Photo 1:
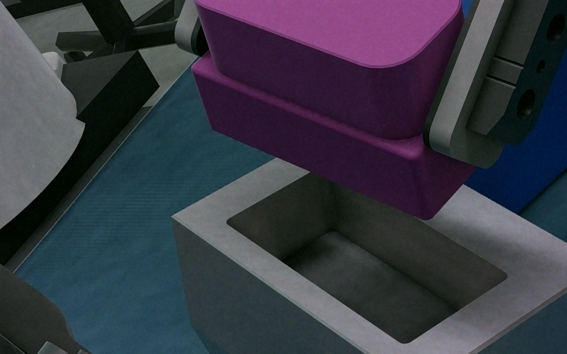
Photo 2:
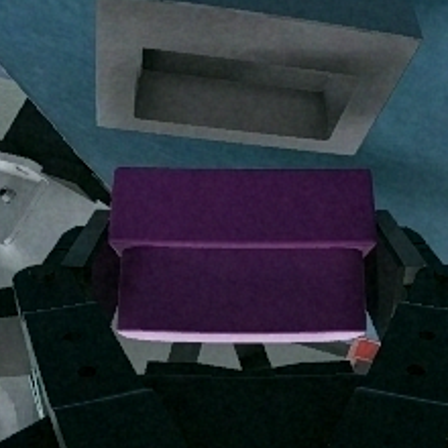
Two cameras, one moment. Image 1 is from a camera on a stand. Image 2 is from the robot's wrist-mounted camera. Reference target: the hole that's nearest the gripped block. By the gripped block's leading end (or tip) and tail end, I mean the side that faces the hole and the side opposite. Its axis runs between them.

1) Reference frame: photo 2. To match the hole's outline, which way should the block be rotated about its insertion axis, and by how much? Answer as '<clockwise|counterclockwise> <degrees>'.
clockwise 10
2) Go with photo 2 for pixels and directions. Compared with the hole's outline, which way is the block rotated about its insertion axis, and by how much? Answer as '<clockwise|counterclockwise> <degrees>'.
counterclockwise 10
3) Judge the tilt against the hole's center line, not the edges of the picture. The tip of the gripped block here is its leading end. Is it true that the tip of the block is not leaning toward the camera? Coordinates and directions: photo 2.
No
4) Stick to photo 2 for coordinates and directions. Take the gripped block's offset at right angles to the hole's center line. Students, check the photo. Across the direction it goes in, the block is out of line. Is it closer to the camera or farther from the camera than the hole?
Closer
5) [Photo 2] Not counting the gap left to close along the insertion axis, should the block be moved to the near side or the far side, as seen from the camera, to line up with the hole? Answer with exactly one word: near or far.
far
